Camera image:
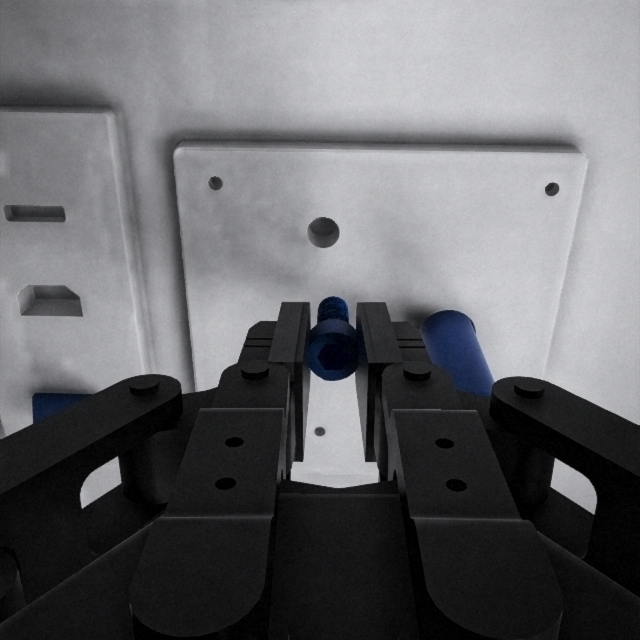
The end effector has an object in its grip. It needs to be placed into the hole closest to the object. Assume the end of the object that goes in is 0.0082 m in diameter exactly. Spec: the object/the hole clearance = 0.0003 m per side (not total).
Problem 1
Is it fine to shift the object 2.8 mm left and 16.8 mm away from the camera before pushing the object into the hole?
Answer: Not yet. That move goes the wrong way. Tilt the object's tail end 5° away from the camera, pivoting on its leading end. Shift the object 2.8 mm left and 16.8 mm towards the camera. Then slide it straight in.
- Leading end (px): (332, 310)
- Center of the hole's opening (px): (323, 232)
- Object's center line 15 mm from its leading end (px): (333, 333)
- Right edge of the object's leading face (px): (348, 310)
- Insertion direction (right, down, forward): [0.01, -0.47, 0.88]
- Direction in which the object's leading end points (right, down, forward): [0.01, -0.40, 0.92]
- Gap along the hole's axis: 14.2 mm
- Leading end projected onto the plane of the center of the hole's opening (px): (332, 287)
